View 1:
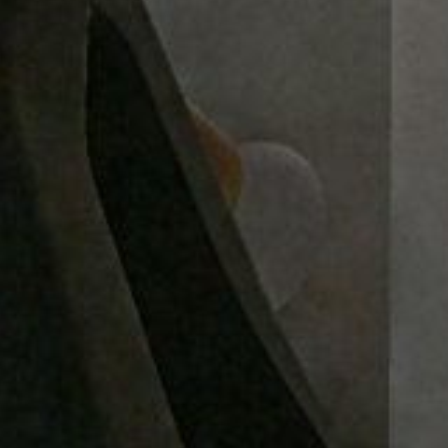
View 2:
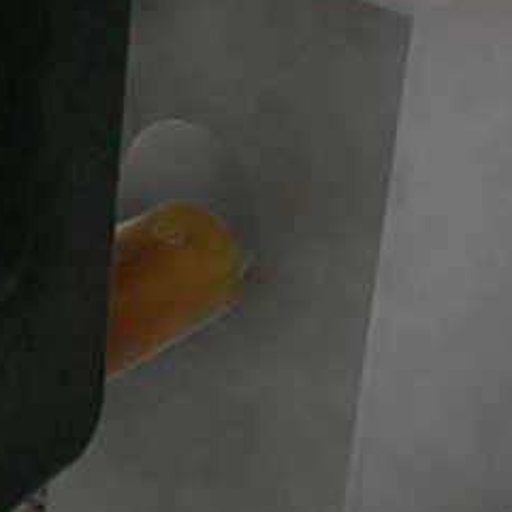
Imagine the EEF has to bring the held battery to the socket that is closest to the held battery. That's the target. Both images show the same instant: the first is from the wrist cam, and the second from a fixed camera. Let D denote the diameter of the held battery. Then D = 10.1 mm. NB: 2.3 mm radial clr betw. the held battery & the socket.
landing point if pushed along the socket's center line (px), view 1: [212, 206]
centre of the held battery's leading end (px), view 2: [203, 253]
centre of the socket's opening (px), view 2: [187, 207]
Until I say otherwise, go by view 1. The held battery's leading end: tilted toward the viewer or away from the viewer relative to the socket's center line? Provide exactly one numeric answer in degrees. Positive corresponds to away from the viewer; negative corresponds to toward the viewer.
-3
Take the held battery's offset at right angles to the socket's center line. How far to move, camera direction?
4 mm toward the camera.
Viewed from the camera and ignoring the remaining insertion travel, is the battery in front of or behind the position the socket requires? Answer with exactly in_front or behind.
behind
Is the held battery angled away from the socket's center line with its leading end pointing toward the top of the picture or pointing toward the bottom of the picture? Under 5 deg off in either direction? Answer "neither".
neither
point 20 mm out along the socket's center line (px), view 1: [125, 131]
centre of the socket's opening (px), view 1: [247, 229]
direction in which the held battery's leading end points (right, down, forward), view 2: [0.61, -0.32, 0.72]
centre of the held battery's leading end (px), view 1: [201, 198]
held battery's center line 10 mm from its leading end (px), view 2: [122, 297]
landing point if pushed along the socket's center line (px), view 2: [218, 247]
